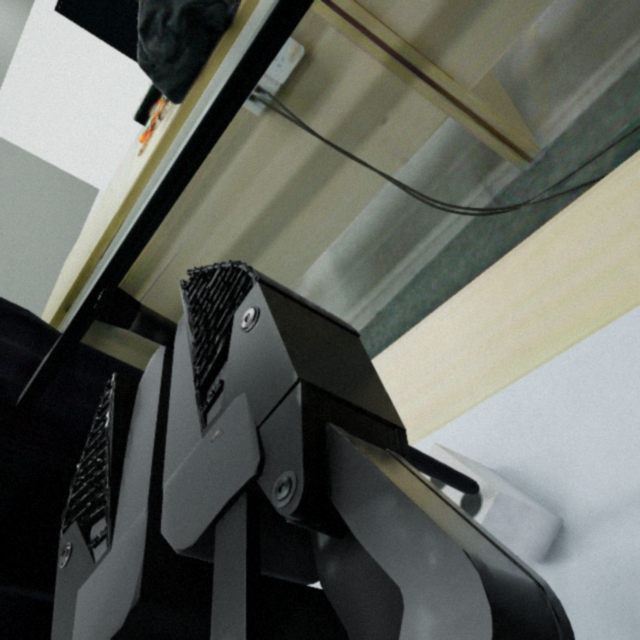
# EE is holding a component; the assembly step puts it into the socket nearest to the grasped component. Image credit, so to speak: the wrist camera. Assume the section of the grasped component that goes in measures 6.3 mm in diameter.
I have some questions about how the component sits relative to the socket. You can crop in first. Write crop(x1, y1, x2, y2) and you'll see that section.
crop(430, 440, 530, 540)
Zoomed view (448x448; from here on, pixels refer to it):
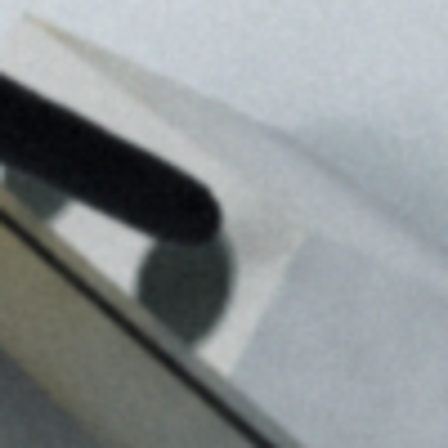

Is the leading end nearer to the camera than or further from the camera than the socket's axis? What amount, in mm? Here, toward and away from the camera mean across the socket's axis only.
nearer, 3.6 mm

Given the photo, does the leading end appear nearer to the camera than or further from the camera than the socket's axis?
nearer

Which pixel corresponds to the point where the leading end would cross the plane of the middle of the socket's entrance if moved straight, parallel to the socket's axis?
(233, 235)

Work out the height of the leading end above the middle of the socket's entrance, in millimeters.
2.7 mm

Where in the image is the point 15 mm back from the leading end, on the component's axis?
(86, 162)

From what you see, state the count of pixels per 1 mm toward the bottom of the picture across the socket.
12.2

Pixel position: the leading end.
(210, 226)

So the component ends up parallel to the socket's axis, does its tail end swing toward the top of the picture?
no

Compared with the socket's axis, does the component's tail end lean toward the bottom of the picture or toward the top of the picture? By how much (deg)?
up, 2.7°

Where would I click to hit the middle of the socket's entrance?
(182, 285)

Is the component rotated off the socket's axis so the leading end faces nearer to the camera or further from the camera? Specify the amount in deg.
further, 1.7°

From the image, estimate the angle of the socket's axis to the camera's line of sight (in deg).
46.4°
